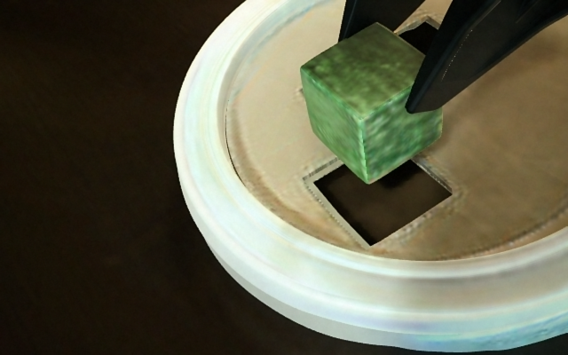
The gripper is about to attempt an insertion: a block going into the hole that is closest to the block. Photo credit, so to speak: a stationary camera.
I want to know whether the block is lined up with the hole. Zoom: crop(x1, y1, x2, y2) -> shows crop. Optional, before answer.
crop(230, 70, 500, 340)
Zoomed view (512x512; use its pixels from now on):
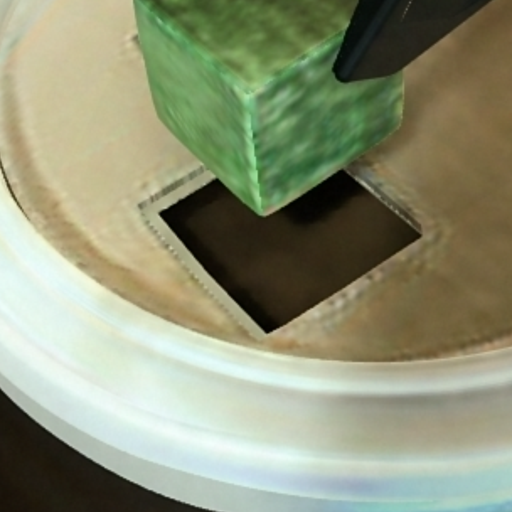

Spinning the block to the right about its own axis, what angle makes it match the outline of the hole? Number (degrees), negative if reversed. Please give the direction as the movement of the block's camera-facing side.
-1

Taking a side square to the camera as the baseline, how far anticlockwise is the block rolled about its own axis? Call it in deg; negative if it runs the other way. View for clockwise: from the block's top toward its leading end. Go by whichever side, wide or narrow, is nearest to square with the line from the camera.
+34

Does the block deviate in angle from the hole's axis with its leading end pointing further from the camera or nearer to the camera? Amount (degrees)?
further, 1°

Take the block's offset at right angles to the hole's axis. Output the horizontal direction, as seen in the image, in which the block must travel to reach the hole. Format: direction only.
left

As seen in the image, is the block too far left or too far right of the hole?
Too far right

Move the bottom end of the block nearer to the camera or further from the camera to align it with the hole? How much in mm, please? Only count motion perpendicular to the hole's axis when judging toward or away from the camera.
nearer, 9.7 mm

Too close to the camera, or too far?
Too far.
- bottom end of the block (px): [276, 124]
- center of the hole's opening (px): [276, 219]
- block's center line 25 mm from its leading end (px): [265, 14]
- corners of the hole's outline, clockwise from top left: [132, 208], [290, 109], [430, 231], [260, 346]
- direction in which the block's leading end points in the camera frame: [0.17, 0.61, 0.77]
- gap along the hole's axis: 13.0 mm
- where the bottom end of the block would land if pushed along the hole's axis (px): [282, 174]
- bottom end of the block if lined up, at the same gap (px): [269, 169]
